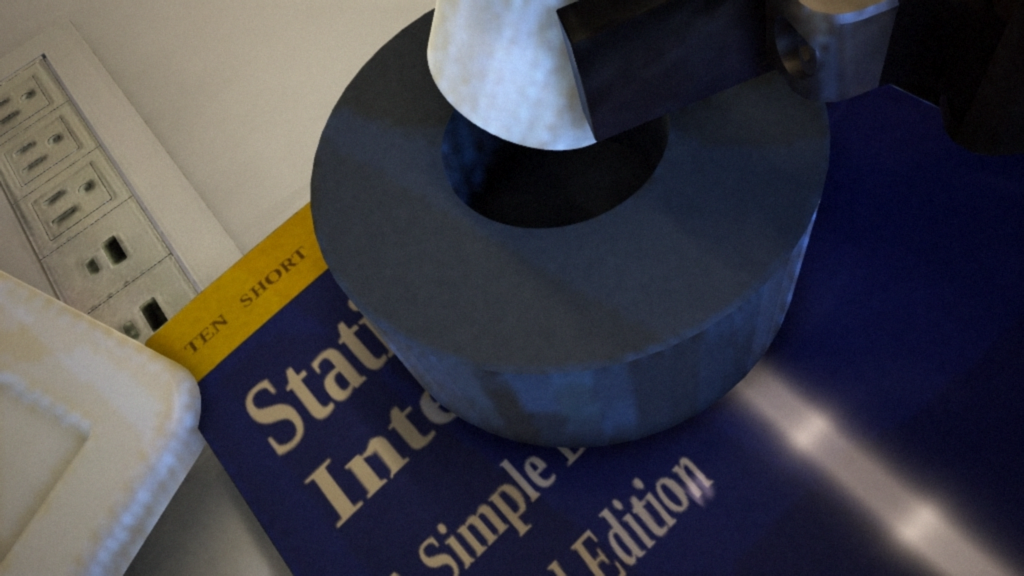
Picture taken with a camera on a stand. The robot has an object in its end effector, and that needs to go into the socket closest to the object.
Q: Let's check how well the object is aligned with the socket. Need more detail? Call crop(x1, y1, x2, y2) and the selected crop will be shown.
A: crop(300, 0, 790, 490)
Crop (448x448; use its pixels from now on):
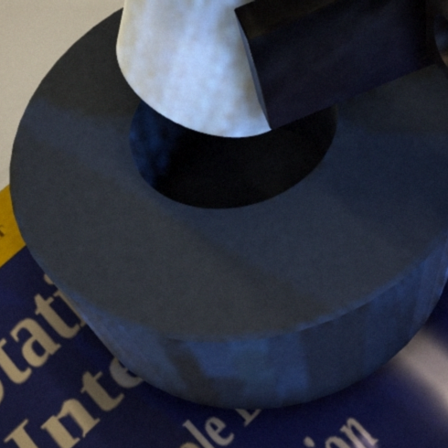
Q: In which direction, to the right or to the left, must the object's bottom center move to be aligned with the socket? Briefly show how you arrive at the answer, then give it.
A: Bottom at [207, 71], socket at [230, 121]
Gap along the axis ≈ 12.0 mm
Pushed straight in, it lands at [217, 111]
Its miss has a component of 11.1 px to the left
Scale that way ≈ 4.67 px/mm
Offset = 11.1 / 4.67 = 2.4 mm
Final answer: right
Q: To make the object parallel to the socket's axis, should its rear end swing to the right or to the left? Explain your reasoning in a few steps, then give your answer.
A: Bottom at [207, 71]
10 mm back along its center line: [223, 30]
If it were straight, that would be at [197, 32]
The difference has a component of 25.7 px to the right
At about 5.34 px/mm, that's 25.7 / 5.34 = 4.8 mm
Its rear end leans asin(4.8 / 10) = 29° that way, so its bottom points to the left
Final answer: left
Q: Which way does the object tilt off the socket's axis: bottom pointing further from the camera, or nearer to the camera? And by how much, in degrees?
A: 1° nearer
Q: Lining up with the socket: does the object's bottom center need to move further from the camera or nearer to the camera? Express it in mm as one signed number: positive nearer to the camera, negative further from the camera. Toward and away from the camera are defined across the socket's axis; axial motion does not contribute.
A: 3.5
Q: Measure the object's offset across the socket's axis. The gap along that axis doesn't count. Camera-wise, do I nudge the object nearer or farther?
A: nearer
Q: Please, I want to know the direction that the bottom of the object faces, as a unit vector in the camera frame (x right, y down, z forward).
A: [-0.29, 0.54, 0.79]
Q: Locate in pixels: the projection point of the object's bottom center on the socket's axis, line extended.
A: [221, 80]
